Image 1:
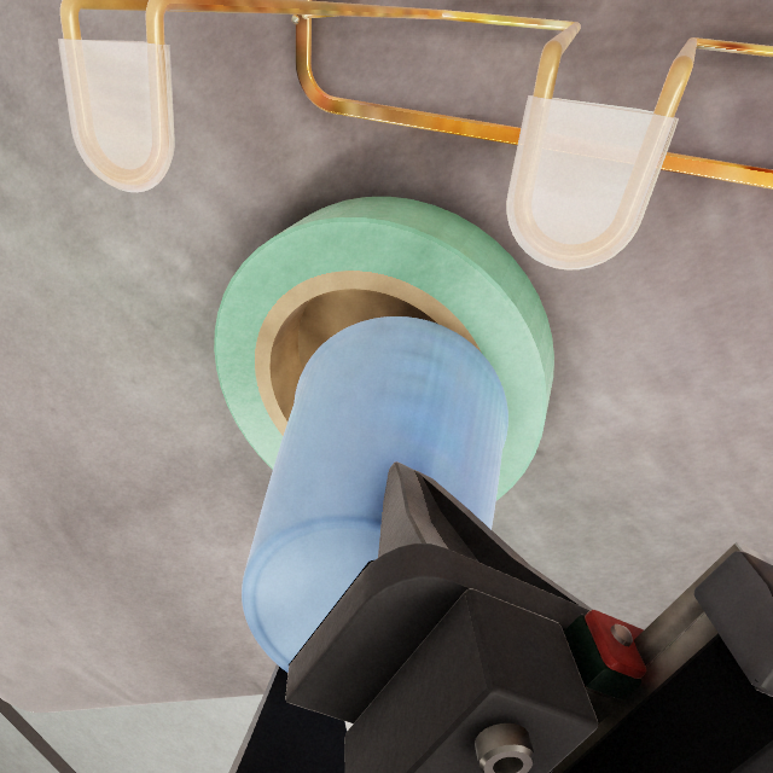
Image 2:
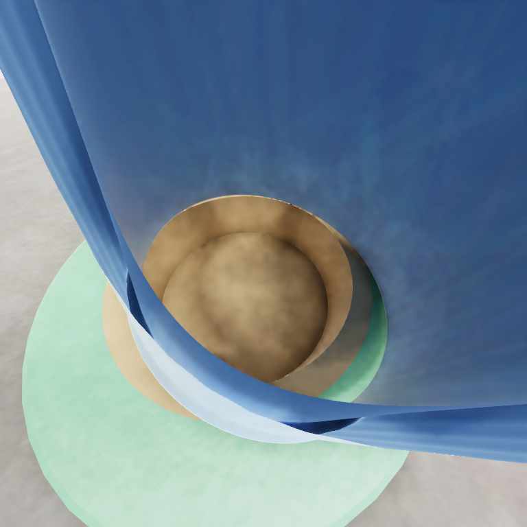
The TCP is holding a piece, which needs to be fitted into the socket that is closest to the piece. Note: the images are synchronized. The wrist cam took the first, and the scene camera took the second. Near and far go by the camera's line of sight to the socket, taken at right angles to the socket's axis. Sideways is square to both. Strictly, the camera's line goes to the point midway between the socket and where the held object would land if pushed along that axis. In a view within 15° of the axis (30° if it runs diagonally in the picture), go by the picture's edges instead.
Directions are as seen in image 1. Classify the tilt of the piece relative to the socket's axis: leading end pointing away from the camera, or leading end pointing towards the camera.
away

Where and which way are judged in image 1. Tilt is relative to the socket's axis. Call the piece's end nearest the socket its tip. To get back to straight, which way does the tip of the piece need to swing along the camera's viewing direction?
Toward the camera

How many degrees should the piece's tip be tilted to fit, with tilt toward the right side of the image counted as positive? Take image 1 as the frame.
7°

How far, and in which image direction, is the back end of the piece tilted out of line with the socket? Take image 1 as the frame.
7° to the right
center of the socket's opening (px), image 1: (368, 391)
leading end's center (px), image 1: (399, 418)
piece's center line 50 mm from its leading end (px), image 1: (384, 486)
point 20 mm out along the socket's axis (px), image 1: (350, 417)
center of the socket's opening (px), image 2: (244, 257)
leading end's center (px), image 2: (279, 265)
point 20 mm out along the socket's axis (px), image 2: (240, 220)
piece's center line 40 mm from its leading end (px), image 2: (361, 122)
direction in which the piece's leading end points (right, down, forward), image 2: [-0.26, 0.58, 0.77]
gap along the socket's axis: 10.0 mm
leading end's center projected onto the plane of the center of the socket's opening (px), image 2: (276, 280)
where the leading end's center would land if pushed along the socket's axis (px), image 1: (406, 406)

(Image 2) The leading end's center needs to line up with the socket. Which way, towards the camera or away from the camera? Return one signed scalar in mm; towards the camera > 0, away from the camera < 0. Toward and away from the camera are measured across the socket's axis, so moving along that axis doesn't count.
-10.6
